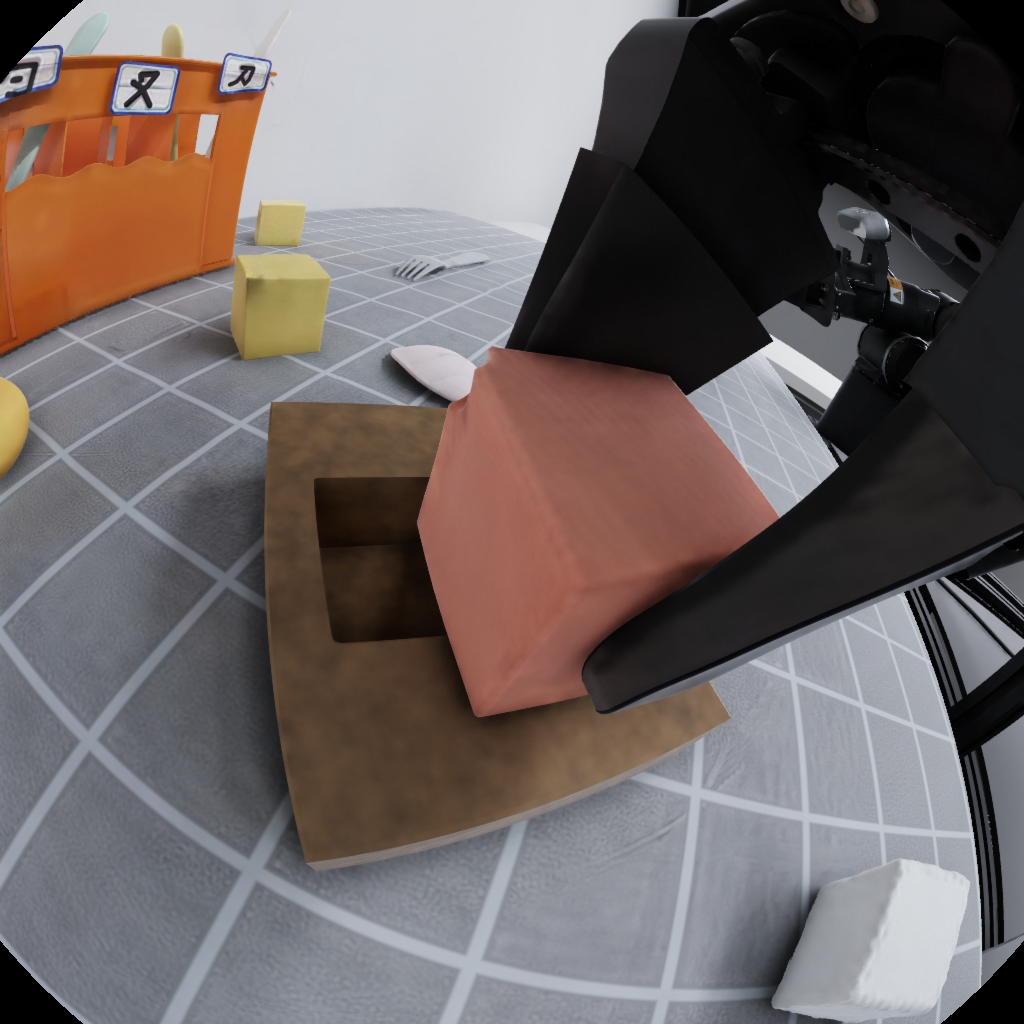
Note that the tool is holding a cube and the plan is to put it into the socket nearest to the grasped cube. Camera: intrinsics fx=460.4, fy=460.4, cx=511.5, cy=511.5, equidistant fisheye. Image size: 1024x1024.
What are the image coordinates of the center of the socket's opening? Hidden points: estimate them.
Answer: (423, 545)

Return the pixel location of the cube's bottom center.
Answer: (540, 599)

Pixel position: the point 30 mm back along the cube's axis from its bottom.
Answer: (625, 474)

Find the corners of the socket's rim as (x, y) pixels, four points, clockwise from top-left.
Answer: (312, 477), (483, 477), (553, 619), (334, 649)

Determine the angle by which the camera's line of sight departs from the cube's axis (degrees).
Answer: 38°

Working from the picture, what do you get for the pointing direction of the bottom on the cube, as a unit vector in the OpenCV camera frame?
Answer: [-0.31, 0.65, 0.70]

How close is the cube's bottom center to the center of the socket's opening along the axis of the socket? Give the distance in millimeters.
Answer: 4 mm

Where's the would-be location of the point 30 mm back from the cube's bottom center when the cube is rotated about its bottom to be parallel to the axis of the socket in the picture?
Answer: (621, 458)

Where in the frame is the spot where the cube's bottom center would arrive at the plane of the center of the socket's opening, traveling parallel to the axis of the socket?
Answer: (531, 614)

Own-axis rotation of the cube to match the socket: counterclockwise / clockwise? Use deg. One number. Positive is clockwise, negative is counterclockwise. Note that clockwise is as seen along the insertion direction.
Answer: -1

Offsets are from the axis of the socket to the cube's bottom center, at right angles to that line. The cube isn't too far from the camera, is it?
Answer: No, it isn't.

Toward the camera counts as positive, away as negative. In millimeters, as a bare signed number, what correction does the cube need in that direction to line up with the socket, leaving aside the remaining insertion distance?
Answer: -5

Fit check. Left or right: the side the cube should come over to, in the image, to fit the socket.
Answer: Left

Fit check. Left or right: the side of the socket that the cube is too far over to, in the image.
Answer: Right

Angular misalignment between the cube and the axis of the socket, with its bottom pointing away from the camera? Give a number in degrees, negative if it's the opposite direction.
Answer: 6

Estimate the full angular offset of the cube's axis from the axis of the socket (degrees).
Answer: 6°
